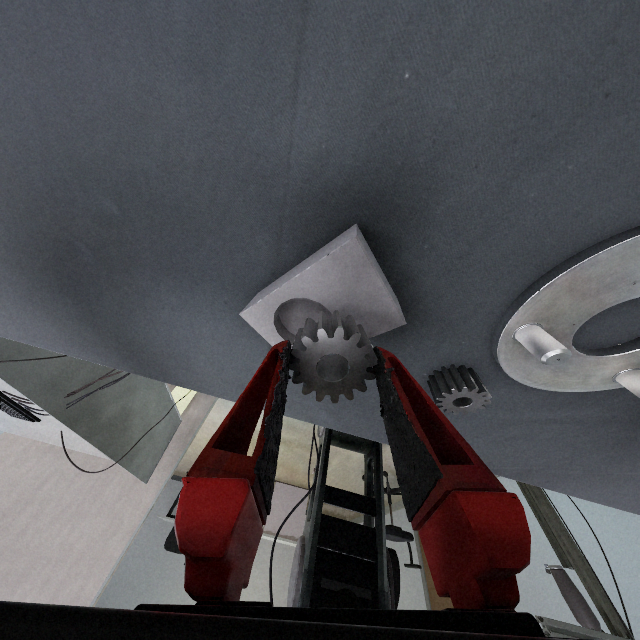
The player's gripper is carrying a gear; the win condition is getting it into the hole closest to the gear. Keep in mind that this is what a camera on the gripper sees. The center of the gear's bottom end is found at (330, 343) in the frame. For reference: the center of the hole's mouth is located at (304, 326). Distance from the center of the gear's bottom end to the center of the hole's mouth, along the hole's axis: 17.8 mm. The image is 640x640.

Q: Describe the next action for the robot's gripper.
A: Swing the gear's back end 4 degrees left and 17 degrees away from the camera, pivoting on its leading end. Shift the gear 19.2 mm left and 6.4 mm away from the camera. Then push it straight in.
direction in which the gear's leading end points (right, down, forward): [0.02, -0.34, 0.94]
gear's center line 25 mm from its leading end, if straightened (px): (325, 378)
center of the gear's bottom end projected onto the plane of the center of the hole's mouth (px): (333, 325)
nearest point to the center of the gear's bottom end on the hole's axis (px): (298, 343)
